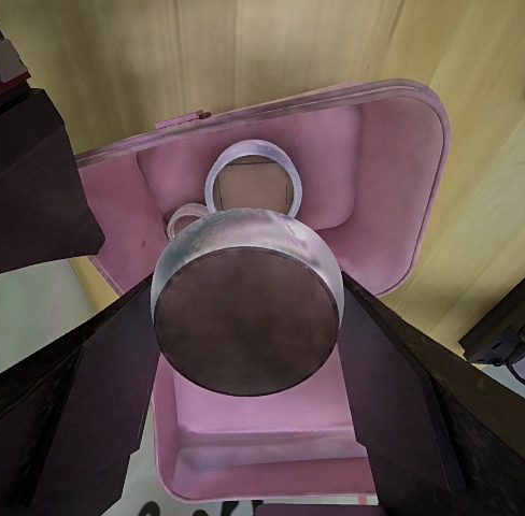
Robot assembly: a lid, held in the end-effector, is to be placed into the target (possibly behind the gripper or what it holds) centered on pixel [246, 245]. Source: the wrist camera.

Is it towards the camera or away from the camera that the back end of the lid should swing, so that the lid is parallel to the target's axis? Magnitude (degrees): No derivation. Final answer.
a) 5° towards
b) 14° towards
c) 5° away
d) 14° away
d

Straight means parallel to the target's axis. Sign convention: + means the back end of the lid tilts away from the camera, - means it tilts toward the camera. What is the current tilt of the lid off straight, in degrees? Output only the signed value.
-14

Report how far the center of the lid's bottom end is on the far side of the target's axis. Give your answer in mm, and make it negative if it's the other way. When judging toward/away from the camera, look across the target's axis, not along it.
-1.2

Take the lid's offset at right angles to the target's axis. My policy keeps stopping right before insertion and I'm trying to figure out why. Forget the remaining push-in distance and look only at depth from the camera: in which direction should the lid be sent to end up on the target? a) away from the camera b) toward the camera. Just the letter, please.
a
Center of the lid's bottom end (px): (247,303)
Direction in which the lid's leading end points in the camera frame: [0.01, -0.39, 0.92]
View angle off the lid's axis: 34°
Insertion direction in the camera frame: [0.02, -0.60, 0.80]
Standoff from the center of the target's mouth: 43.2 mm
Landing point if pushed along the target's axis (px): (249,243)
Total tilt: 14°
